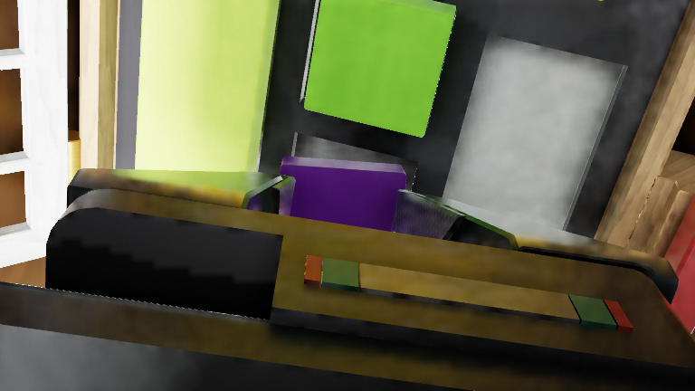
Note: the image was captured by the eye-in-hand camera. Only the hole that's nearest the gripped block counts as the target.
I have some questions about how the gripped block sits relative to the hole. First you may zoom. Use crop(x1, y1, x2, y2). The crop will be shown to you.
crop(230, 110, 470, 350)
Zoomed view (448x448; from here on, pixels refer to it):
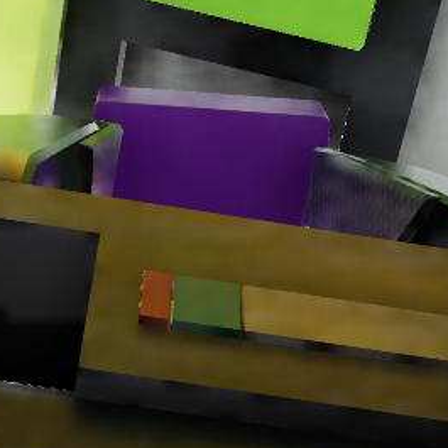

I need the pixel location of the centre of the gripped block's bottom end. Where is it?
(202, 199)

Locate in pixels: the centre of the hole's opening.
(215, 169)

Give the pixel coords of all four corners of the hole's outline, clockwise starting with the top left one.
(120, 39), (353, 95), (304, 290), (89, 235)

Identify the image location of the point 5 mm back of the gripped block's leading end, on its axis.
(203, 210)

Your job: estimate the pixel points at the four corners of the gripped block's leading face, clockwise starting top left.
(99, 83), (322, 100), (301, 310), (86, 296)

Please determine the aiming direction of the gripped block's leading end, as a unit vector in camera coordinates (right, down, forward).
[-0.03, -0.23, 0.97]

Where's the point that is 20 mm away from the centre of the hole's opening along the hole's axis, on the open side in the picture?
(185, 250)

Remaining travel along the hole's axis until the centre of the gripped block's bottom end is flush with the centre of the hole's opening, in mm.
8.8 mm

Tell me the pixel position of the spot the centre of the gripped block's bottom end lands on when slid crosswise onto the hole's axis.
(202, 202)

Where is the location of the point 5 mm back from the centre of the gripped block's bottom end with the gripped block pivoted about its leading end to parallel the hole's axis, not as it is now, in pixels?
(194, 220)

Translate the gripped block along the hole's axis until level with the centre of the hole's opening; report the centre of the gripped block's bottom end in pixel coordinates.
(215, 166)

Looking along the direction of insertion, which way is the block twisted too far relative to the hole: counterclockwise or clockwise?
counterclockwise

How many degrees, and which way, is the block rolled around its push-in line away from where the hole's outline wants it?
7° counterclockwise.

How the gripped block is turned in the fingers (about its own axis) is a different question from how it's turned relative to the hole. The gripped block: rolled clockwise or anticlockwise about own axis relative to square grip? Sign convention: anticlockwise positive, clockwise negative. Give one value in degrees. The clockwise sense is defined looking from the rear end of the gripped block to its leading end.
+5

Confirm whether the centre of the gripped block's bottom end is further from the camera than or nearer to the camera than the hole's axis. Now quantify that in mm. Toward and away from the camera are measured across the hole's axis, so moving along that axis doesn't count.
Nearer, 0.4 mm

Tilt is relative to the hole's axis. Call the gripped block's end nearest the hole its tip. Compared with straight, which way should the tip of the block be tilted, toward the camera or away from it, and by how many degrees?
Toward the camera, 18°

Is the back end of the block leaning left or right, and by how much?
Right, 6°
